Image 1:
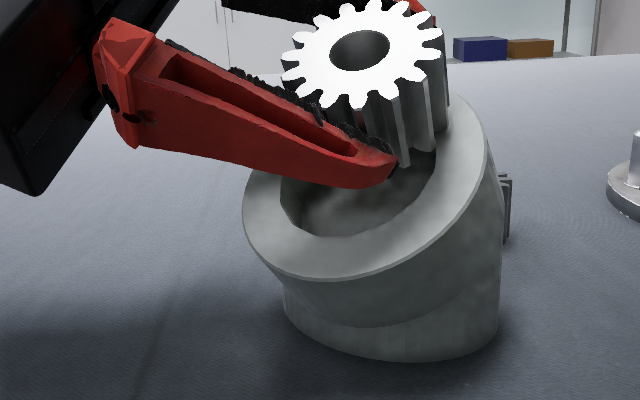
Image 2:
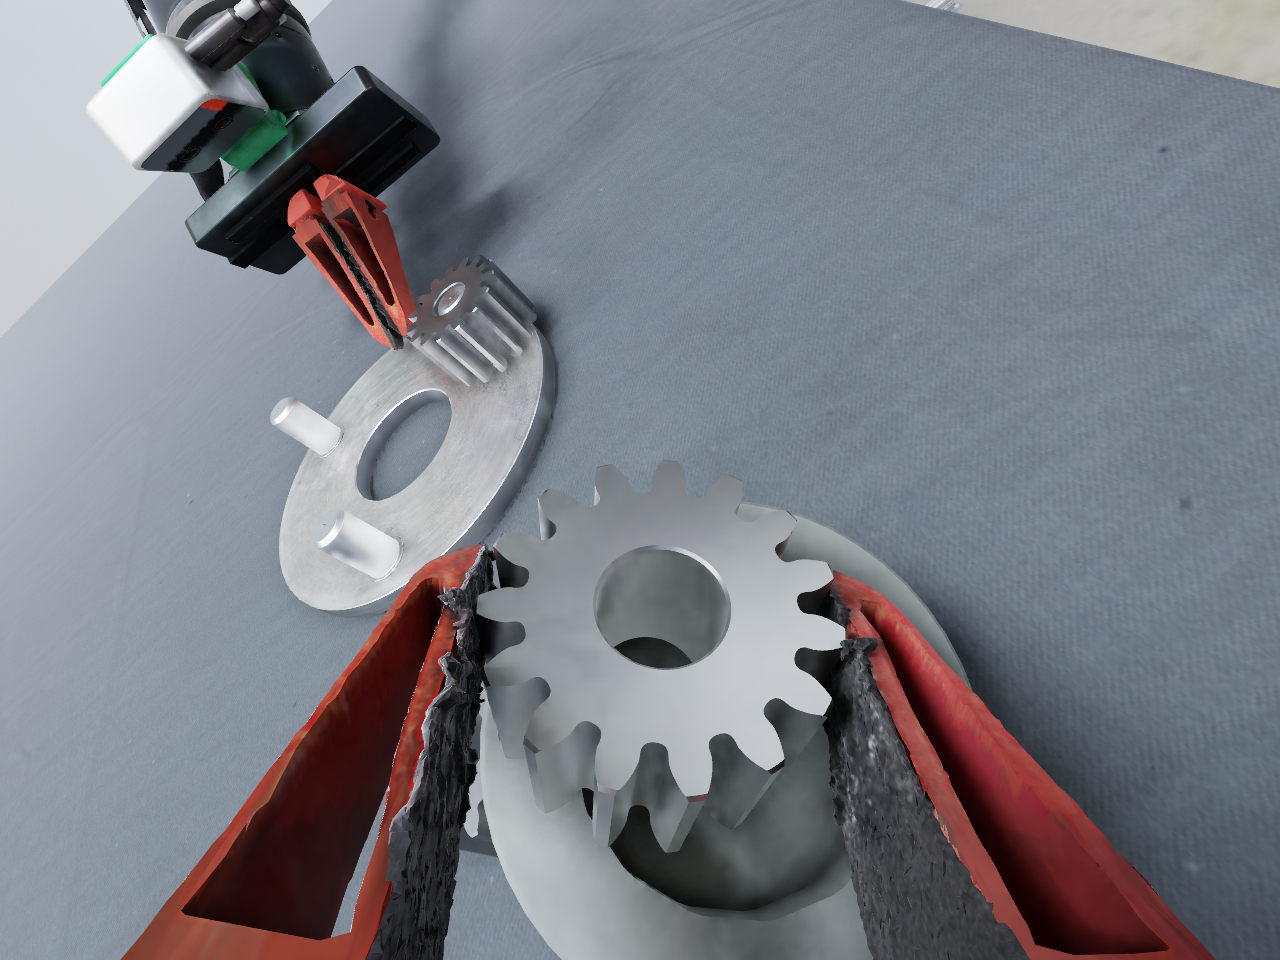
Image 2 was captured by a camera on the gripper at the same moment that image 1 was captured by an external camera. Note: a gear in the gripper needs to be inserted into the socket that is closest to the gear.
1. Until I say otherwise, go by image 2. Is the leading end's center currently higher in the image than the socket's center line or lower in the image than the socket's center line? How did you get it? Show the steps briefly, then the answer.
Leading end at [646, 687], socket at [736, 730]
Gap along the axis ≈ 5.5 mm
Pushed straight in, it lands at [644, 694]
Its miss has a component of 34.9 px toward the top of the picture
Scale that way ≈ 7.07 px/mm
Offset = 34.9 / 7.07 = 4.9 mm
Answer: Higher
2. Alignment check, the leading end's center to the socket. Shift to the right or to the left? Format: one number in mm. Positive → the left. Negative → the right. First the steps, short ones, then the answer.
Leading end at [646, 687], socket at [736, 730]
Gap along the axis ≈ 5.5 mm
Pushed straight in, it lands at [644, 694]
Its miss has a component of 91.0 px to the left
Scale that way ≈ 6.79 px/mm
Offset = 91.0 / 6.79 = 13.4 mm
Answer: -13.4
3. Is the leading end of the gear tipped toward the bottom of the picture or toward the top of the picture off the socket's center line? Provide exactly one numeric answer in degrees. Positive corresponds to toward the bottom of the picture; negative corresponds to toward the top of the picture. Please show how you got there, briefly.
Leading end at [646, 687]
20 mm back along its center line: [658, 624]
If it were straight, that would be at [656, 655]
The difference has a component of 32.0 px toward the top of the picture
At about 8.42 px/mm, that's 32.0 / 8.42 = 3.8 mm
Its rear end leans asin(3.8 / 20) = 11° that way, so its leading end points toward the bottom of the picture
Answer: +11
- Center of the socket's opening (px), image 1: [354, 167]
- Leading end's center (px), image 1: [374, 119]
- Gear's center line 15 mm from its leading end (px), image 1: [366, 80]
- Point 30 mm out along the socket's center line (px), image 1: [311, 90]
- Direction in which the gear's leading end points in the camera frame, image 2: [-0.06, 0.60, 0.80]
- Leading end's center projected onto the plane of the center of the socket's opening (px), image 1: [381, 132]
